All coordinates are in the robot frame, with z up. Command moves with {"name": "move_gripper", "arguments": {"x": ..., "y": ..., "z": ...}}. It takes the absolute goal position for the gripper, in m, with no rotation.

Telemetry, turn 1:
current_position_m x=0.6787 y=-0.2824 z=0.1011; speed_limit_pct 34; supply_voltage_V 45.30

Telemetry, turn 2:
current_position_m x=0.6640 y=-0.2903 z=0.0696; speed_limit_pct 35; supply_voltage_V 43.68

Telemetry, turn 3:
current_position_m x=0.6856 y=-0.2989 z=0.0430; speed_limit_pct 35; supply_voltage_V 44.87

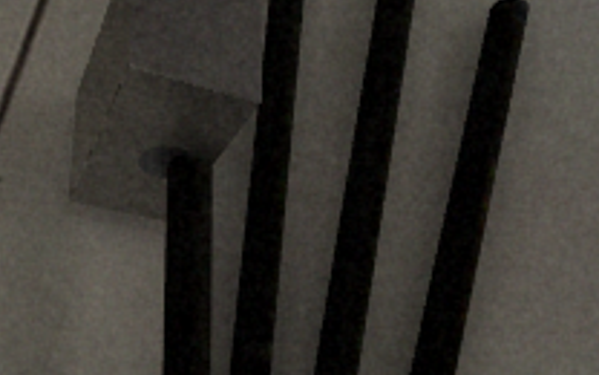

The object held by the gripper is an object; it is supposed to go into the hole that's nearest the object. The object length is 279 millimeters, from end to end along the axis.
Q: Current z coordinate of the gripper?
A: 0.0430
